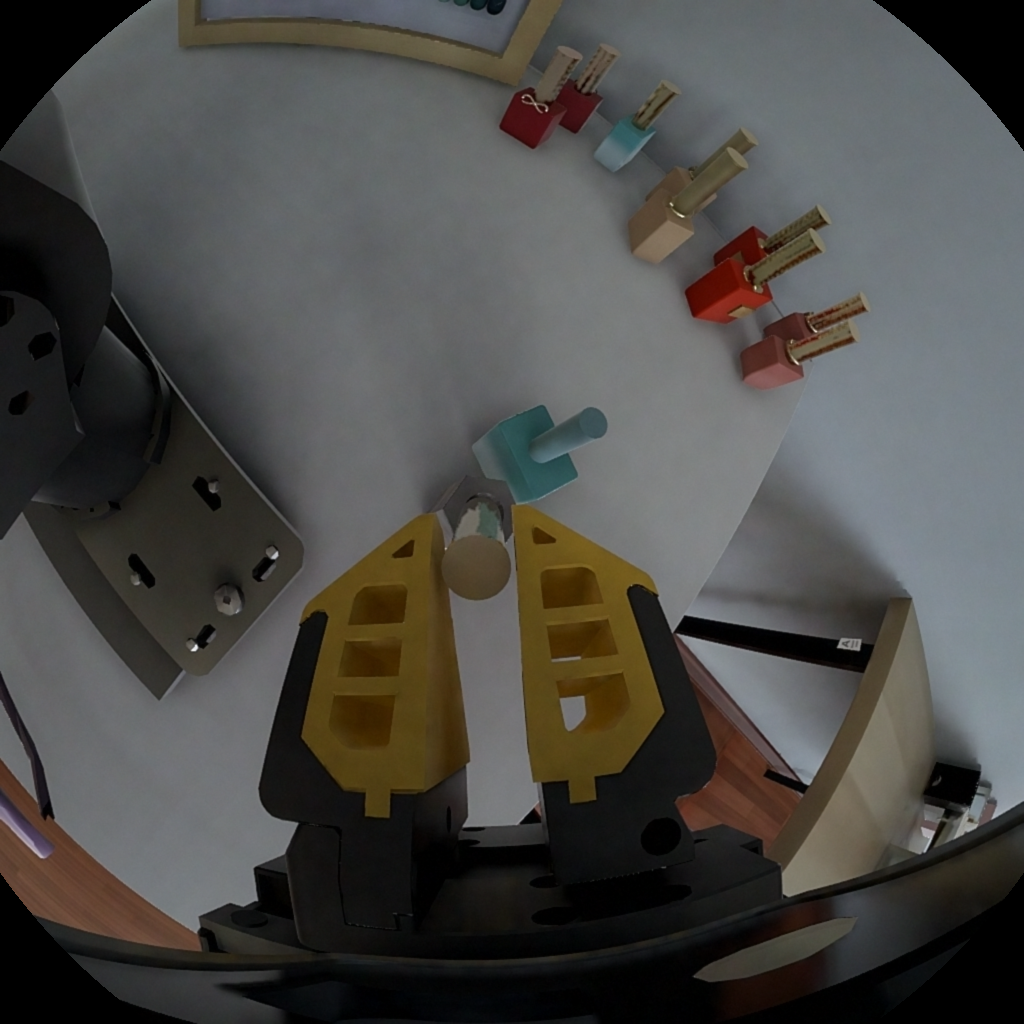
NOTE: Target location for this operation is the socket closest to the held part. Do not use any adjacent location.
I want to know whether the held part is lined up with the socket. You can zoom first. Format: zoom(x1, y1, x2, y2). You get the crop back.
zoom(400, 400, 600, 600)
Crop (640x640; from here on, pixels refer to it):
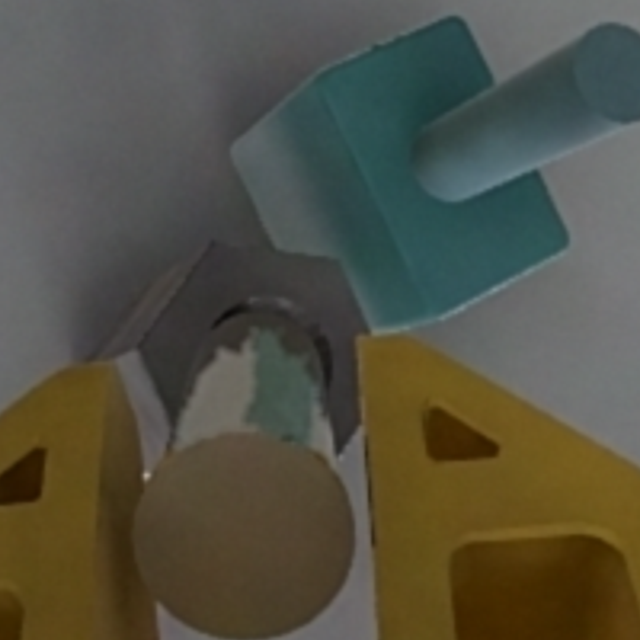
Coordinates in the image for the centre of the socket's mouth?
[268, 364]
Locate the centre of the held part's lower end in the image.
[257, 375]
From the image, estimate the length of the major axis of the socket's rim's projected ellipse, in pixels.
136
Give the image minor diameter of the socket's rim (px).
130
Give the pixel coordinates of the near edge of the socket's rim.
[203, 380]
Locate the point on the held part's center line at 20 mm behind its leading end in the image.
[252, 433]
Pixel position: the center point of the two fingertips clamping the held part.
[240, 368]
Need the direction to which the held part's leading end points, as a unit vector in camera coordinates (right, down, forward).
[-0.05, -0.23, 0.97]
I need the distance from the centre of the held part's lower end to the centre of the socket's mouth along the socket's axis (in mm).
6
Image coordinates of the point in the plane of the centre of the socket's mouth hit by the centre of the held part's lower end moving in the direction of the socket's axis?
[240, 379]
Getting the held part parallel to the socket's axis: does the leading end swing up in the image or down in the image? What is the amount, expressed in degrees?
13 degrees down
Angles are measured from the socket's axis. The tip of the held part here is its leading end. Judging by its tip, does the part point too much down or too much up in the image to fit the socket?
up
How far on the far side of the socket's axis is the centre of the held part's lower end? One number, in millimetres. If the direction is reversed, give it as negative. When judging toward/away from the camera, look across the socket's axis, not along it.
-3
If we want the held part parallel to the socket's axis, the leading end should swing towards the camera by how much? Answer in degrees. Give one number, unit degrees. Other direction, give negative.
21
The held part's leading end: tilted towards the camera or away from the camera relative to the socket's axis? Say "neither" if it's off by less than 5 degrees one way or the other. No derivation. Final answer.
away
